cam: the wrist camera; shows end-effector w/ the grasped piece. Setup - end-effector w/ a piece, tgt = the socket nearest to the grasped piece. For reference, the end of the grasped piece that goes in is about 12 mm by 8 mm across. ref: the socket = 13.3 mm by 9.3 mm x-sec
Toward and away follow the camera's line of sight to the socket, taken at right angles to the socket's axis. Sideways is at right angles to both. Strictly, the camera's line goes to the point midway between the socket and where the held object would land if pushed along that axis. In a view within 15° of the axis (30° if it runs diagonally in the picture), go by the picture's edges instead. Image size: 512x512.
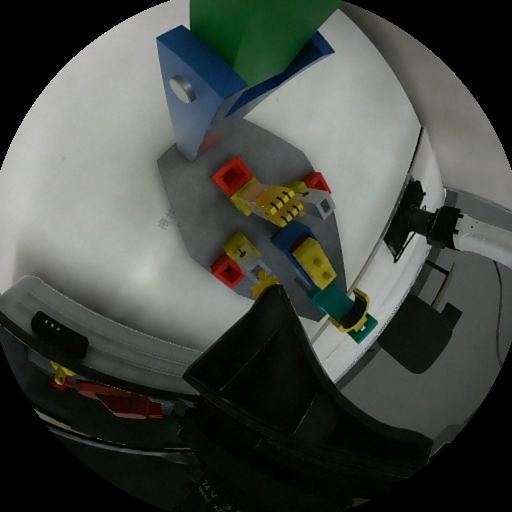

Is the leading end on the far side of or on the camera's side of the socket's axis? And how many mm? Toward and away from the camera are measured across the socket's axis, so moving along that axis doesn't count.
camera's side, 4.8 mm

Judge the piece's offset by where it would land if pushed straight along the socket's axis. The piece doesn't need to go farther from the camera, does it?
Yes, it does.

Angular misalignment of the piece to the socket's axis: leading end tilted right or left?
right

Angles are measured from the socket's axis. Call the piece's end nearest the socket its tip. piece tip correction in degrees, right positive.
-12

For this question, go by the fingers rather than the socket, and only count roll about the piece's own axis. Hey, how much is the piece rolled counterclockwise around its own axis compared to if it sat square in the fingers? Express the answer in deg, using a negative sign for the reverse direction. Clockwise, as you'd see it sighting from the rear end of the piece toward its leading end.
0

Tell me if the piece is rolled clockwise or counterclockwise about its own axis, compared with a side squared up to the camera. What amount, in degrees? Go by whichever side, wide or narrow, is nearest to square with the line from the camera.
counterclockwise, 11°
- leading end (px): (263, 275)
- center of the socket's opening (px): (258, 272)
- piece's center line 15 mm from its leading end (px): (267, 286)
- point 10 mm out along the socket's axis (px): (262, 277)
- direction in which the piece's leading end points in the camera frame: [-0.17, -0.51, 0.84]
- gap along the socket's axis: 14.4 mm
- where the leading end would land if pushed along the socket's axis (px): (257, 268)
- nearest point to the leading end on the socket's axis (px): (264, 280)
